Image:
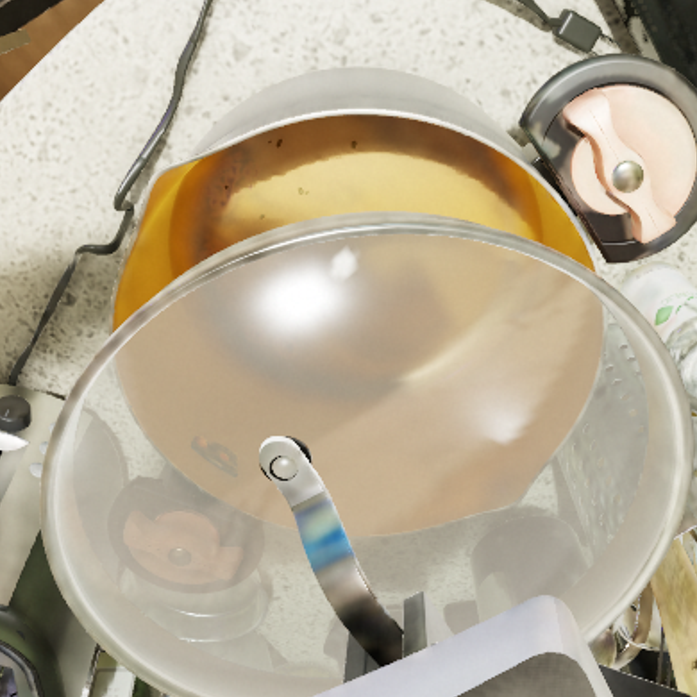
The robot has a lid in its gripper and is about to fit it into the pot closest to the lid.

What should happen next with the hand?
Swing the lid's back end 6 degrees left and 3 degrees farther from the camera, pivoting on its leading end. Shift the lid 1 mm left and 12 mm closer to the camera. Then slide it straight in.
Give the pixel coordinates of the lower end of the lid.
x=372, y=503
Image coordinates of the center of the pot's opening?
x=361, y=363
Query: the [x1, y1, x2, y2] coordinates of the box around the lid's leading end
[71, 210, 648, 675]
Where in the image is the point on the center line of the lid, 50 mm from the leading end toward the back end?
x=395, y=607
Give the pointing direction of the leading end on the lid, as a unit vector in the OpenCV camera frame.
[-0.15, -0.54, 0.83]
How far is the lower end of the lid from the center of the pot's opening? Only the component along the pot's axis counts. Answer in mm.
75 mm
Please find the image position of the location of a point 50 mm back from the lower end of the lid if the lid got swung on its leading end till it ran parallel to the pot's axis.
x=379, y=613
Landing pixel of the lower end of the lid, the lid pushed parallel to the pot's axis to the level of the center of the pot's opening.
x=366, y=386
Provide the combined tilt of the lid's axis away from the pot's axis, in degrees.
6 degrees
